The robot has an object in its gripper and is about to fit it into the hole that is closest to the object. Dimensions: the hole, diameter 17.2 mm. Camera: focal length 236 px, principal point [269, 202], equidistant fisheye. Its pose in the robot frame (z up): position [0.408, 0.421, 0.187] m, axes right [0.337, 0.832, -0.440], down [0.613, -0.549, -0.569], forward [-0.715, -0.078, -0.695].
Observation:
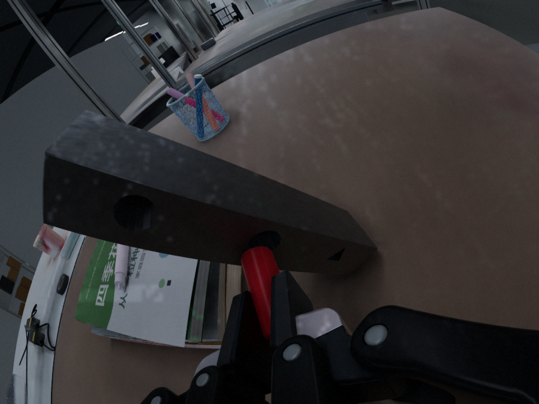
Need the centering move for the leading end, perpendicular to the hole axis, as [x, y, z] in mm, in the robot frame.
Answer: [0.0, 5.6, -1.5]
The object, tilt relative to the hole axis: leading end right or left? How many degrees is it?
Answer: right, 3 degrees
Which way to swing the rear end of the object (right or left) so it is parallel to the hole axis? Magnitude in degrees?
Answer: right, 3 degrees
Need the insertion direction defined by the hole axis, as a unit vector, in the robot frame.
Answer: [-1.00, 0.00, 0.00]
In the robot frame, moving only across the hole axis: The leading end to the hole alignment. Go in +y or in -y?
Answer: +y
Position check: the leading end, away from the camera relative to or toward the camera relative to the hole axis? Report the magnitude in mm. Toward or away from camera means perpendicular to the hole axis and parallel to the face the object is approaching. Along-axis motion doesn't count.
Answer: 0.0 mm
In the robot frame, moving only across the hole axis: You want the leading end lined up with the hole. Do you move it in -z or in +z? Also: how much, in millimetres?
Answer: -z, 1.5 mm
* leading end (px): [255, 255]
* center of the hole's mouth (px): [264, 243]
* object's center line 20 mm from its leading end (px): [268, 292]
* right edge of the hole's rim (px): [281, 236]
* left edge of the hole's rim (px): [247, 250]
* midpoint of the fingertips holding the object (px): [273, 300]
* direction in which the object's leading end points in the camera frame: [-0.29, -0.64, 0.71]
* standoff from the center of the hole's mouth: 4.4 mm
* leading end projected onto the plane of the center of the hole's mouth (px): [253, 248]
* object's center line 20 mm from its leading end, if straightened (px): [270, 290]
